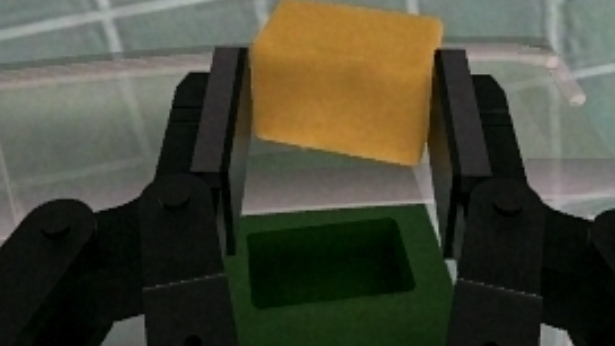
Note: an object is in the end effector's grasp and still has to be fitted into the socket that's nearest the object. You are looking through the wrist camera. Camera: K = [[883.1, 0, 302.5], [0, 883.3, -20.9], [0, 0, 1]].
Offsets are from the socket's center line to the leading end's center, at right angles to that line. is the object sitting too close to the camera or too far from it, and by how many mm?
too far from the camera, 5.1 mm

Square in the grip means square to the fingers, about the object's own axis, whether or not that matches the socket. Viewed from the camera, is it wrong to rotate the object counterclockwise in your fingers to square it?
No

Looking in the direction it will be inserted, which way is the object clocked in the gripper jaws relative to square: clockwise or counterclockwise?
Clockwise

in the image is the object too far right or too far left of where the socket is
too far right

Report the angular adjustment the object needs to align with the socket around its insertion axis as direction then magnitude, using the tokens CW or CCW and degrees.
CCW 24
